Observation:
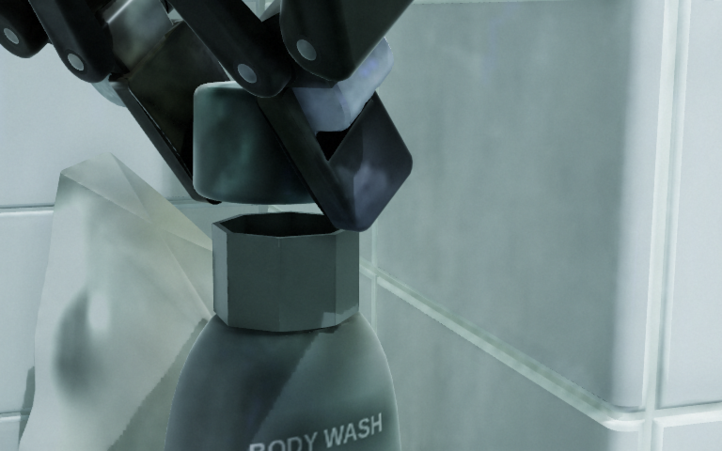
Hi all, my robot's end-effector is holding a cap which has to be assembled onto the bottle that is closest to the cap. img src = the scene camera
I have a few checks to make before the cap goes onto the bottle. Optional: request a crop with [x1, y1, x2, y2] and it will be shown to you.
[170, 50, 440, 320]
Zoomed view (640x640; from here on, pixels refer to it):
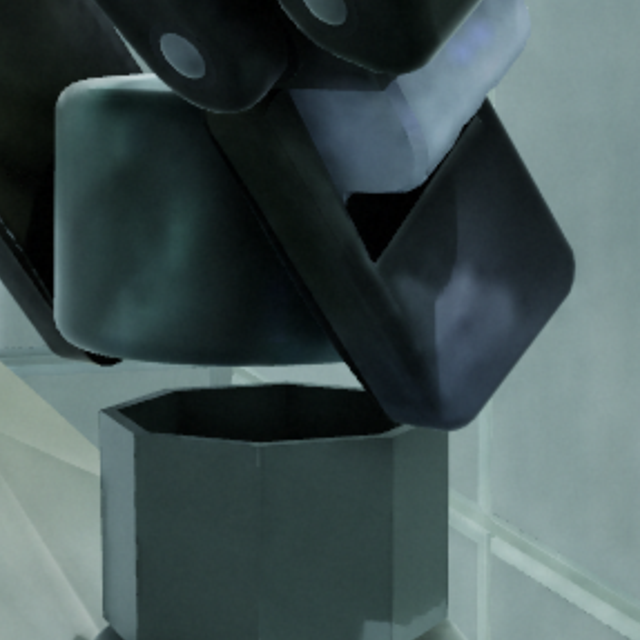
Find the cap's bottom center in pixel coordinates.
(260, 341)
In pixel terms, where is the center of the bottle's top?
(272, 410)
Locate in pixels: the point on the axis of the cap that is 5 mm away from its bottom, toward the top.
(260, 285)
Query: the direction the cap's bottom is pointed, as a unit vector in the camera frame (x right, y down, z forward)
[-0.02, 0.99, 0.17]
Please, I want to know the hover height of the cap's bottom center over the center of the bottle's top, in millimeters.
6.6
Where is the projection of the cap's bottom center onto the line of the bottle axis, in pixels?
(272, 339)
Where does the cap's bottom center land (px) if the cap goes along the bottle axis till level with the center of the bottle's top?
(260, 412)
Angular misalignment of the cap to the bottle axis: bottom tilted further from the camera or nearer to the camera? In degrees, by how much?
1 degree nearer
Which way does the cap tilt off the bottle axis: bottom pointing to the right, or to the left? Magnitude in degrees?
1 degree left
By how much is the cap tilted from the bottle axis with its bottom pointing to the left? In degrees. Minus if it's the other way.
+1
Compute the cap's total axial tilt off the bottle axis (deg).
1
